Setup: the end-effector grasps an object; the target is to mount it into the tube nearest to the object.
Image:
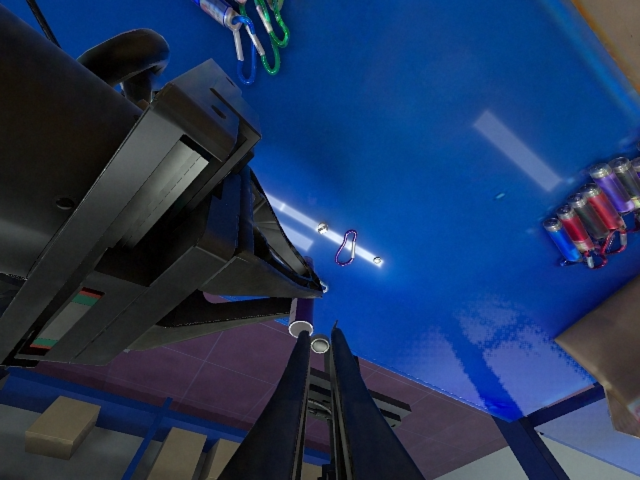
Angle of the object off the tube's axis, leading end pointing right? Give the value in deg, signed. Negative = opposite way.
1
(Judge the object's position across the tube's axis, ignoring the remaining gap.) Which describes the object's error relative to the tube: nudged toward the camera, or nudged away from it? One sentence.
It's nudged toward the camera.
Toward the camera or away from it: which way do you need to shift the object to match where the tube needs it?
Away
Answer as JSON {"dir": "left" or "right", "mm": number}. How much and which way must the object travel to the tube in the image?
{"dir": "left", "mm": 9.3}
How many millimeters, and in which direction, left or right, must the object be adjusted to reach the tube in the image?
9.3 mm, left
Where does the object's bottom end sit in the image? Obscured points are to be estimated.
(320, 340)
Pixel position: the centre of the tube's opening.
(301, 329)
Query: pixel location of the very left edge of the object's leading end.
(310, 340)
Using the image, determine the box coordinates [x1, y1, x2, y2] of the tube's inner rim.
[290, 321, 311, 337]
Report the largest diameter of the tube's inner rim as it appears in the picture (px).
22 px
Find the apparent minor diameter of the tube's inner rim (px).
15 px
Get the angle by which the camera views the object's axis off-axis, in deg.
43°
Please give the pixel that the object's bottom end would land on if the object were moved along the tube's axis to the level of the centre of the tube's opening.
(320, 326)
